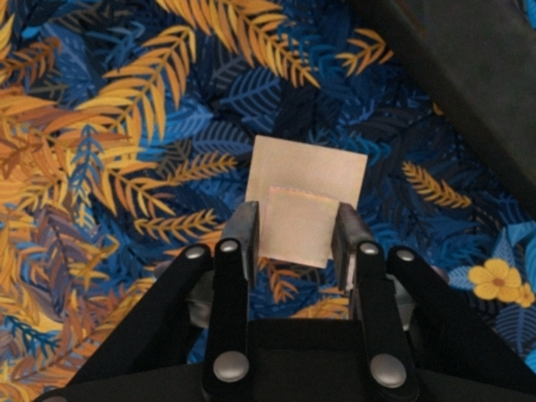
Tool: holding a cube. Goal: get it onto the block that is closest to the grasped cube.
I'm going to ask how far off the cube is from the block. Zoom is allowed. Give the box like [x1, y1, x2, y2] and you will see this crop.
[170, 60, 460, 350]
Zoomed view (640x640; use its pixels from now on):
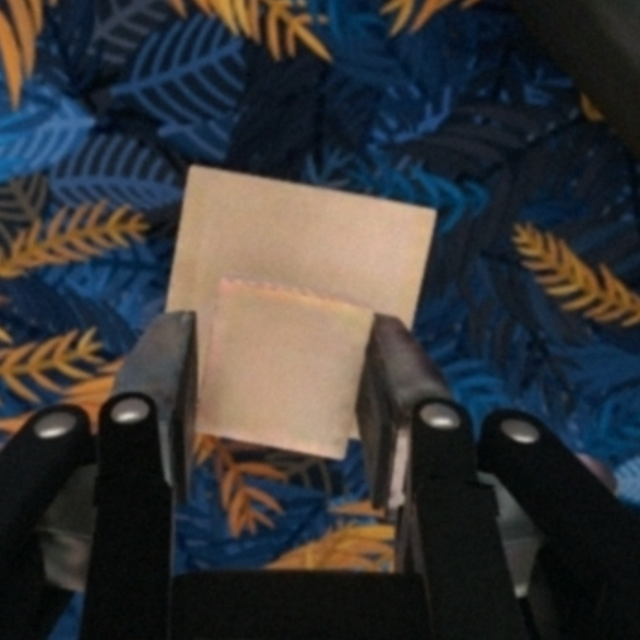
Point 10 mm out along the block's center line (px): [296, 318]
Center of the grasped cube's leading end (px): [279, 347]
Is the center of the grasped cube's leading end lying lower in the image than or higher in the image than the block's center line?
Lower
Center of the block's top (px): [291, 310]
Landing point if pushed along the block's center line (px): [273, 333]
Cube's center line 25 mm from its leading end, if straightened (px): [292, 376]
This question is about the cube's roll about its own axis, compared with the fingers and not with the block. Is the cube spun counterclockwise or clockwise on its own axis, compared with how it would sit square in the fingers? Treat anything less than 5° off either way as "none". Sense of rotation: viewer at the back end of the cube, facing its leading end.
Clockwise
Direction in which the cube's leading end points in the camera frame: [0.06, -0.11, 0.99]
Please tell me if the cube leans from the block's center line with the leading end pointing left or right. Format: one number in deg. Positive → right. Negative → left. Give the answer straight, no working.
5
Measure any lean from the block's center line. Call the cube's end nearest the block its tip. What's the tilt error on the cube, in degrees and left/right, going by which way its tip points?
5° right
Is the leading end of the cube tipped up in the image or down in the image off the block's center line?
Down
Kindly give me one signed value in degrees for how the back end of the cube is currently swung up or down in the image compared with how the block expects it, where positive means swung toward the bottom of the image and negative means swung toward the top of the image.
-4°
